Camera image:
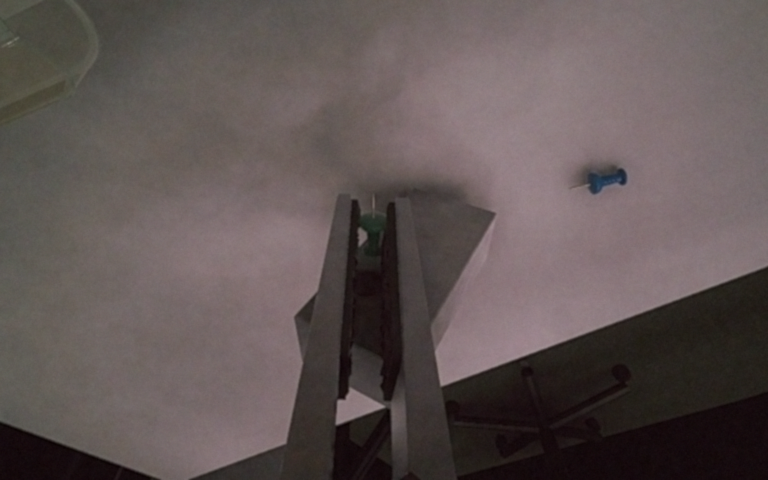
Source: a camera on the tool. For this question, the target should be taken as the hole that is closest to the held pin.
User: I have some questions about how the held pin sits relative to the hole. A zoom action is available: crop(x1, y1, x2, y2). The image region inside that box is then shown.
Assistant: crop(290, 150, 440, 300)
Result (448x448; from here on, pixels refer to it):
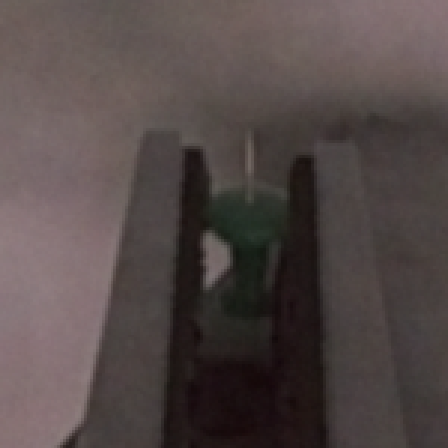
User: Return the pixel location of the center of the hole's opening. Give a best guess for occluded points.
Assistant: [228, 394]
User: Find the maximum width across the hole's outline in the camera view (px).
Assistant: 99 px
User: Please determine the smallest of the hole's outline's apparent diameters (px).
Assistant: 71 px
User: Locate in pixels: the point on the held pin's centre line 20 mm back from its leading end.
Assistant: [248, 143]
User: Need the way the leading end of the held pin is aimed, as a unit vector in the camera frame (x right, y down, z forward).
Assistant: [-0.02, 0.78, 0.63]
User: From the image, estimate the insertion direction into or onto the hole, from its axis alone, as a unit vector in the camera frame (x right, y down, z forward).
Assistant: [-0.02, 0.77, 0.64]
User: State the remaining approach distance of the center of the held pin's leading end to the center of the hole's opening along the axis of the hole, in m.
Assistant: 0.0047 m
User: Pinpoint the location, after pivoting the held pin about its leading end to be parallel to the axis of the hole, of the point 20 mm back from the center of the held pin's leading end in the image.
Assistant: [249, 146]
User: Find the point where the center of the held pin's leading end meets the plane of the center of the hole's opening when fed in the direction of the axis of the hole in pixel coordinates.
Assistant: [248, 332]
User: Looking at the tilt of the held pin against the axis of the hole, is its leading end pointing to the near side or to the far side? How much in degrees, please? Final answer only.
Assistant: Near side, 1 deg
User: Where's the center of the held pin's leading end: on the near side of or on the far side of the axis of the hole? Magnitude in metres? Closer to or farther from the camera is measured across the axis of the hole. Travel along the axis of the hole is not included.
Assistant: Far side, 0.0094 m
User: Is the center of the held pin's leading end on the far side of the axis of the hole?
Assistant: Yes
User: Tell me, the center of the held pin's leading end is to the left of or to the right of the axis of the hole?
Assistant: Right
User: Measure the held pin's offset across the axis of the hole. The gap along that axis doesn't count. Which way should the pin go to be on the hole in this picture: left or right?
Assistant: left
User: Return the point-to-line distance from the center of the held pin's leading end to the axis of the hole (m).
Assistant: 0.0097 m
